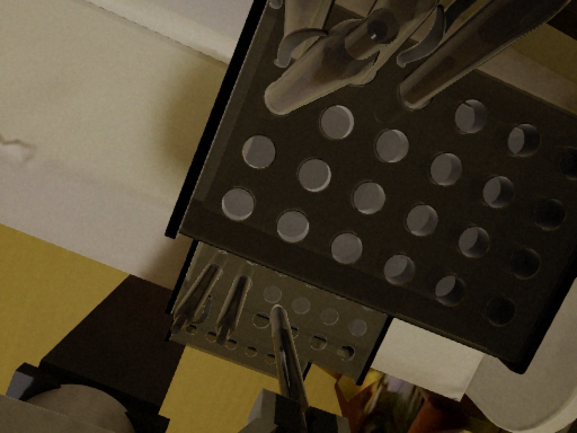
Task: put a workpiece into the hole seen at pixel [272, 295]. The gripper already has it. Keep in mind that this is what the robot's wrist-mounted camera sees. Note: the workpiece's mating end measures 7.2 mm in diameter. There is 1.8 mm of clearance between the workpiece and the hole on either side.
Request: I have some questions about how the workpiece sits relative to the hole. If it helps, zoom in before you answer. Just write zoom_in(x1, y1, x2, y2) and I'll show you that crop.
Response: zoom_in(210, 230, 330, 350)
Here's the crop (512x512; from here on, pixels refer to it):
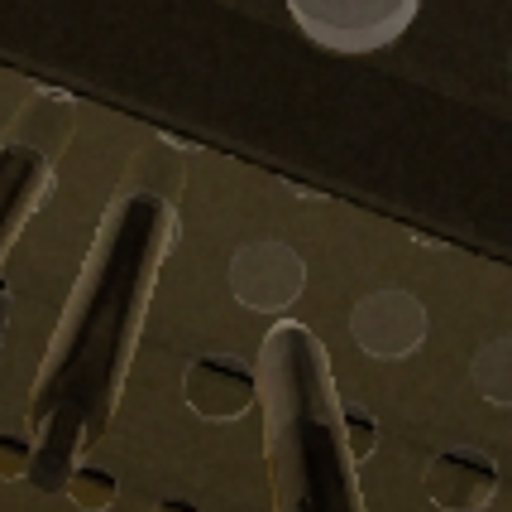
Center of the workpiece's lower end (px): (285,328)
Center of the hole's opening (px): (266,278)
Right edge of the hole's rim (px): (302,276)
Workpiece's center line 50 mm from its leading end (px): (308,448)
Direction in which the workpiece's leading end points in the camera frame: [-0.08, -0.11, 0.99]
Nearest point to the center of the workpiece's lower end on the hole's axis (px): (266,280)
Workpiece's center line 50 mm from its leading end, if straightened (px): (293,466)
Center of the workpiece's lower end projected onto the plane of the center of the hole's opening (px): (285,326)
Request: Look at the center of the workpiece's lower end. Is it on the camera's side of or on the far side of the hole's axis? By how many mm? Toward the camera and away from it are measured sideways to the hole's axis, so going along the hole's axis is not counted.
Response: Far side, 7.8 mm
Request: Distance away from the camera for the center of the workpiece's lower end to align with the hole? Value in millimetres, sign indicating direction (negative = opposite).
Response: -7.8
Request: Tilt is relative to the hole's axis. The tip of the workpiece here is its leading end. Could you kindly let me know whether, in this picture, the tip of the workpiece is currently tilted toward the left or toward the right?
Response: The tip is tilted toward the left.
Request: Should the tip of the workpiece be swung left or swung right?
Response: It should be swung right.
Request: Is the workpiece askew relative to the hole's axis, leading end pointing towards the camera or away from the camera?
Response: Away
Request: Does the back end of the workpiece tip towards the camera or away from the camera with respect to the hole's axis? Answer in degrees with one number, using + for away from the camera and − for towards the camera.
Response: -3
